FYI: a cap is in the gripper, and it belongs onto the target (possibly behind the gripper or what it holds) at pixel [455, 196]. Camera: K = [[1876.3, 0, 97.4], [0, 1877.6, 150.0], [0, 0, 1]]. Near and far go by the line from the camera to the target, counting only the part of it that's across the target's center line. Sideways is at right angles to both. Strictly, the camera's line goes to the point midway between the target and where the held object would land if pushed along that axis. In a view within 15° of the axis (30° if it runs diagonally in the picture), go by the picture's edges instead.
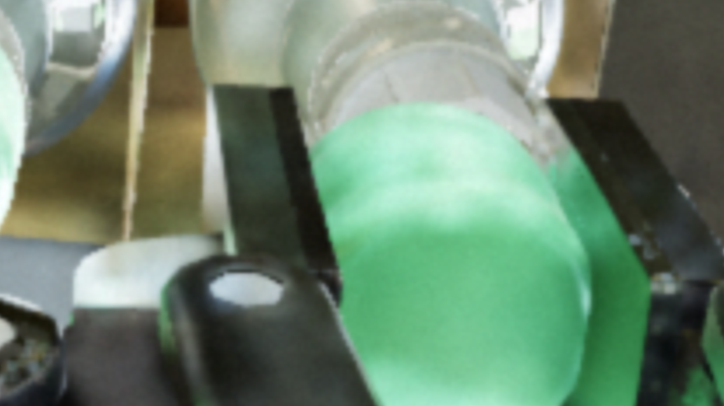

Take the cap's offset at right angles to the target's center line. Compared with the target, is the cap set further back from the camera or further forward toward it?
Further forward
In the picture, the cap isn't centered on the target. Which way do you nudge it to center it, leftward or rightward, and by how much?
Rightward, 5.0 mm
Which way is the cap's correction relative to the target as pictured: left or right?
Right
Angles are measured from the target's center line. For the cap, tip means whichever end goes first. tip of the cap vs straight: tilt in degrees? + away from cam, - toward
-6°
